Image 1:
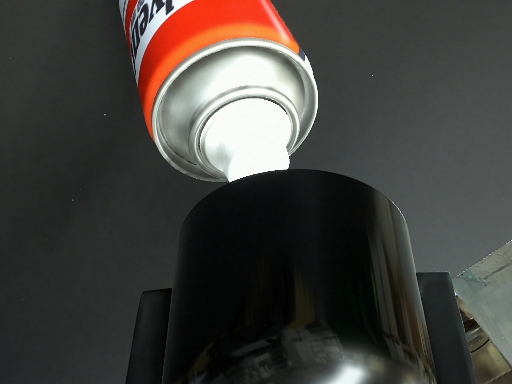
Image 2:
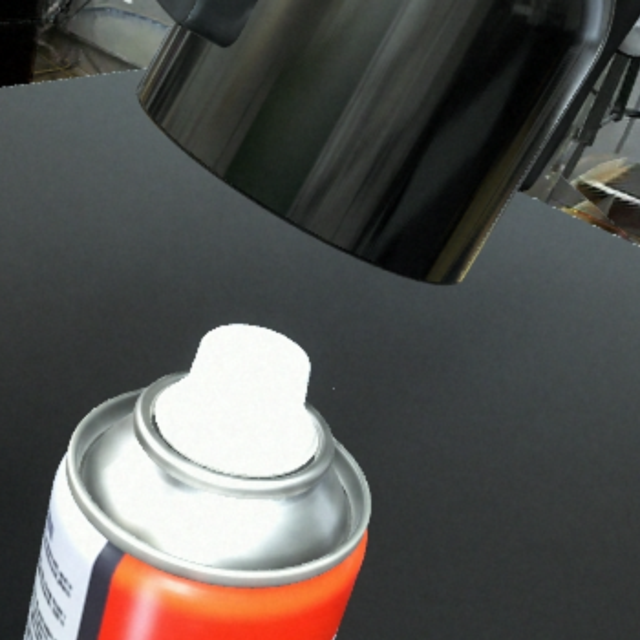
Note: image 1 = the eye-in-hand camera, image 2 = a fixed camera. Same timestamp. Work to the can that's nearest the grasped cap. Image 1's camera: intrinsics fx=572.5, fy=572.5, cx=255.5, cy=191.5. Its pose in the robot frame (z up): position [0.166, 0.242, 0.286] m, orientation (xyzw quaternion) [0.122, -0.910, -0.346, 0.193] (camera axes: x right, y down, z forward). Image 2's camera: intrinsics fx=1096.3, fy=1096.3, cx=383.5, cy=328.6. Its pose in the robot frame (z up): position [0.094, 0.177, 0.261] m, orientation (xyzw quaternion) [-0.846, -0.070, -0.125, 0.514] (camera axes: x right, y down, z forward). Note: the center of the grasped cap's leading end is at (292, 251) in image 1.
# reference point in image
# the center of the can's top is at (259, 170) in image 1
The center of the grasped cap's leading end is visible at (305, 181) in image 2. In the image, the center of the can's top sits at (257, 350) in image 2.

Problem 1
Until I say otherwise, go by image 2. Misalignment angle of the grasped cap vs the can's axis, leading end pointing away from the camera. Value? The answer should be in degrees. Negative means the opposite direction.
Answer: -8

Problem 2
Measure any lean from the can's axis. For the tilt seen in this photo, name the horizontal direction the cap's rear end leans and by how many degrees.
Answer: Right, 14°
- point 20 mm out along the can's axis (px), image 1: (281, 223)
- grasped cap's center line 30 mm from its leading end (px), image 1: (297, 372)
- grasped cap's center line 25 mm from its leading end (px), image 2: (395, 26)
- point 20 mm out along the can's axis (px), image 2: (289, 236)
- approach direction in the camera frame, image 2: [-0.28, 0.85, 0.44]
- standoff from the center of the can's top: 28.9 mm
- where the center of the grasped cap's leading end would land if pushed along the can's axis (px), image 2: (258, 351)
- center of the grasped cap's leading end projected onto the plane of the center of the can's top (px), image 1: (258, 170)
